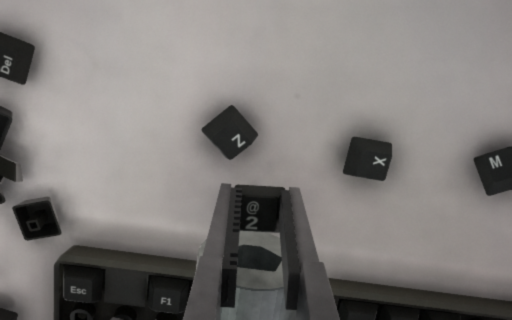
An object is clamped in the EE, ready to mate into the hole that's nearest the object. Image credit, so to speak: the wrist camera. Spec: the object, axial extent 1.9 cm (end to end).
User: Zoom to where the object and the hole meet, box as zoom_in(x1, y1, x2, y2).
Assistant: zoom_in(210, 160, 330, 280)
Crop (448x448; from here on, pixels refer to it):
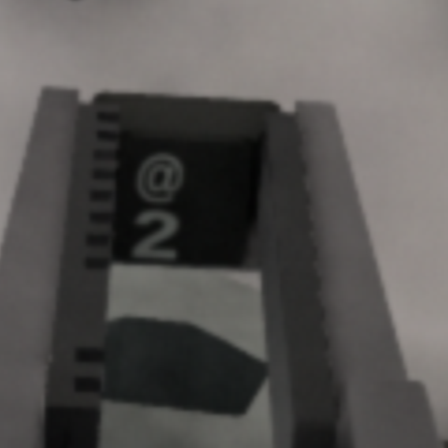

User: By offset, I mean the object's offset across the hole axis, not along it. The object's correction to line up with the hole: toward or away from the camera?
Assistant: Toward

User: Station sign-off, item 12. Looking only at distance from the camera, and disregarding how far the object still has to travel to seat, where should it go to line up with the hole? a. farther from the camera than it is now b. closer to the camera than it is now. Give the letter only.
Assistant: b

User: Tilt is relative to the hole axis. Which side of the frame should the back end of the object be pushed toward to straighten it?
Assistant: Right

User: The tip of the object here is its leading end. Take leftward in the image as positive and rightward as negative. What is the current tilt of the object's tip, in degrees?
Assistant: -4°
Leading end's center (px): [175, 273]
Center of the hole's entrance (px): [159, 361]
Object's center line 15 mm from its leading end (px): [185, 135]
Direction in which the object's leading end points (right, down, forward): [-0.06, 0.93, 0.37]

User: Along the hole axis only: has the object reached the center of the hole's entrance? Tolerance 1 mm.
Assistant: No
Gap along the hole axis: 8.2 mm
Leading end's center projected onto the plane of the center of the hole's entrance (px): [164, 345]
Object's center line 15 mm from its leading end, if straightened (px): [197, 137]
